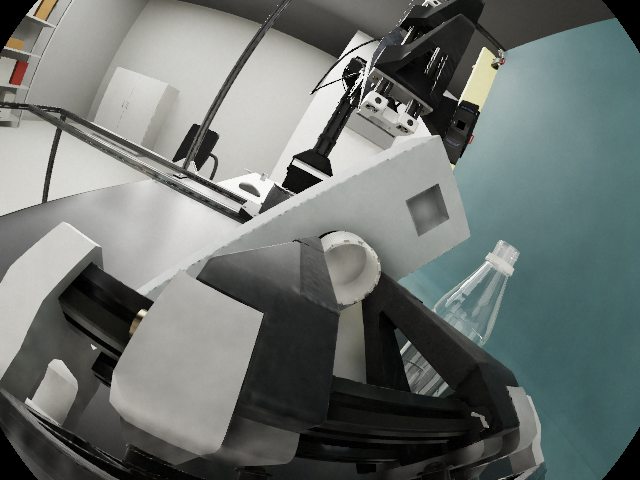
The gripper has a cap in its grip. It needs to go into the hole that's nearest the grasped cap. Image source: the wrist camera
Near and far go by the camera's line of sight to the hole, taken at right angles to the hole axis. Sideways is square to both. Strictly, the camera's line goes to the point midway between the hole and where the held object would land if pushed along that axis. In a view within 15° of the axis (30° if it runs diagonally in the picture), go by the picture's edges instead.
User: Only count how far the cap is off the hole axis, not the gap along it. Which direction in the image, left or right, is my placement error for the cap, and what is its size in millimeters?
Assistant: Right, 1.5 mm
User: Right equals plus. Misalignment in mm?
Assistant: 1.5 mm
